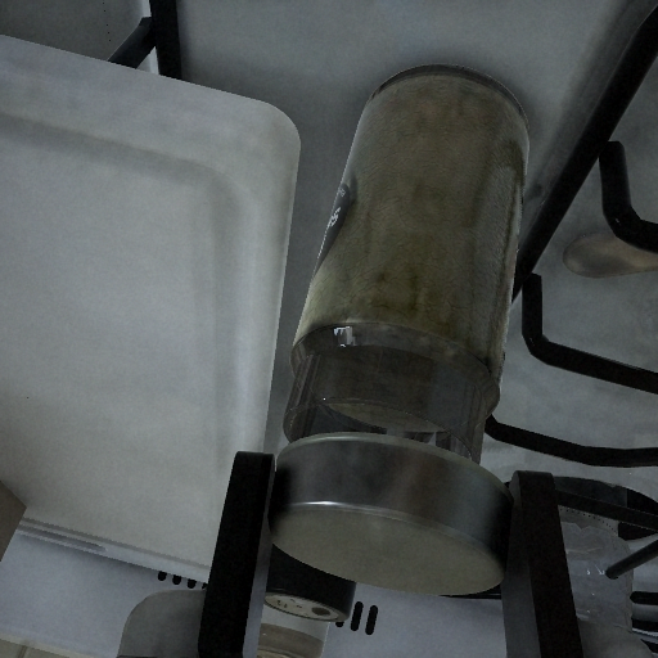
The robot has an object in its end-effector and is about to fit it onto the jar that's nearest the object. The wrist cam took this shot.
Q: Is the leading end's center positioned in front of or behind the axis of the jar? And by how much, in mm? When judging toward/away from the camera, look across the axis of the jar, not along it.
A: Behind, 2.9 mm
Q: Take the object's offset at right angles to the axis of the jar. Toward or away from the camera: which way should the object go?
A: Toward the camera
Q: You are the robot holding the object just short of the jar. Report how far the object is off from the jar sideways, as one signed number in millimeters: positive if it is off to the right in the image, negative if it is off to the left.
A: +4.1 mm
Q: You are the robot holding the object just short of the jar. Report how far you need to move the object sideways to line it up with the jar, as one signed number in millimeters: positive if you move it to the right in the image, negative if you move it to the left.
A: -4.1 mm
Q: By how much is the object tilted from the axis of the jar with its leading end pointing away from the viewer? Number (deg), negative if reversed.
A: 1
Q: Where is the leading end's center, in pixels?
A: [392, 486]
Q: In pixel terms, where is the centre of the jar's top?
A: [378, 448]
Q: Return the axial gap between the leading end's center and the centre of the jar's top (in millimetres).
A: 5.6 mm
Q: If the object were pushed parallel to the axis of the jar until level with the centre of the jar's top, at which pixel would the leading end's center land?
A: [397, 459]
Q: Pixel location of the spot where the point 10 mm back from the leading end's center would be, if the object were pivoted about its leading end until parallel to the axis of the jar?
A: [383, 536]
